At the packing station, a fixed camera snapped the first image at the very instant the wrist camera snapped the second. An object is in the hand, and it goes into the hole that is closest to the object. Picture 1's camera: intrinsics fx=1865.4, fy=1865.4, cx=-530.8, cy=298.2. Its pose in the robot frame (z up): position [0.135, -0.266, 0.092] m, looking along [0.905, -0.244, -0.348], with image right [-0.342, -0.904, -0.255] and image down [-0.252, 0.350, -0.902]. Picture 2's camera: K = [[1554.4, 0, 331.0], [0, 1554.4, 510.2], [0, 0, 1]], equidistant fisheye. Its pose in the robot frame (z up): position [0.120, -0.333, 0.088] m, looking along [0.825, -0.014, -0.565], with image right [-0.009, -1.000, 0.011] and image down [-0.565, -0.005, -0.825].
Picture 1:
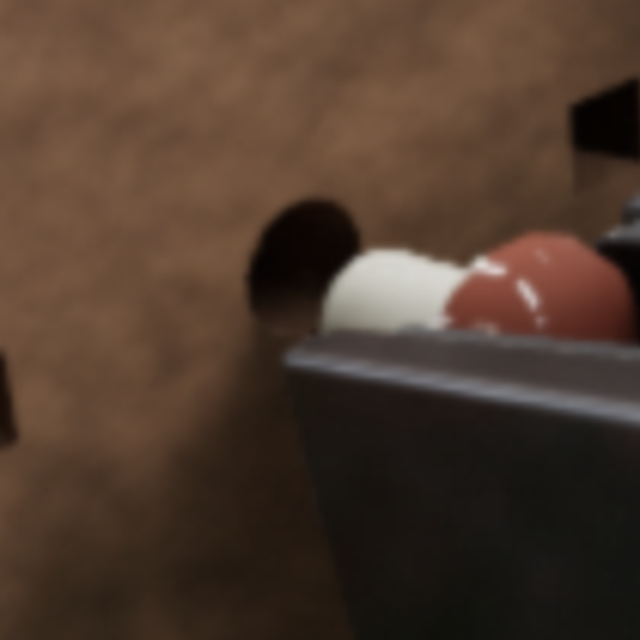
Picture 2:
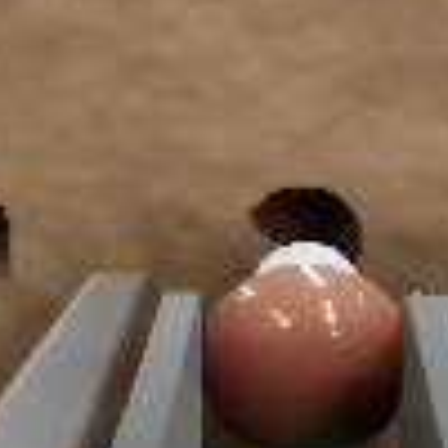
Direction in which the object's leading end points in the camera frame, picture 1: [-0.35, -0.25, 0.90]
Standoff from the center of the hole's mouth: 4 mm
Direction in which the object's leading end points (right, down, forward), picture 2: [-0.01, -0.57, 0.82]
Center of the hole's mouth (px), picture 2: (302, 241)
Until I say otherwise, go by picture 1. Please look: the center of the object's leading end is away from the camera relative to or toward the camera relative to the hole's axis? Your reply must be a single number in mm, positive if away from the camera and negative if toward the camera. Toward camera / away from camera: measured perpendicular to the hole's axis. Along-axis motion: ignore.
1
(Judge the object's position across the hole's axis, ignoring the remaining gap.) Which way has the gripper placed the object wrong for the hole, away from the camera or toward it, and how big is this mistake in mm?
Away from the camera, 1 mm.
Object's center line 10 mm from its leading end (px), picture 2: (305, 370)
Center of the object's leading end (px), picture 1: (372, 311)
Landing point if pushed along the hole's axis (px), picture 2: (306, 262)
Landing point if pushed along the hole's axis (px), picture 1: (311, 291)
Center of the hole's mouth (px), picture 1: (304, 267)
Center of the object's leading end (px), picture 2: (306, 291)
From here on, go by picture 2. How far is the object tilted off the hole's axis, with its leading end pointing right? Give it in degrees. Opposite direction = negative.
0
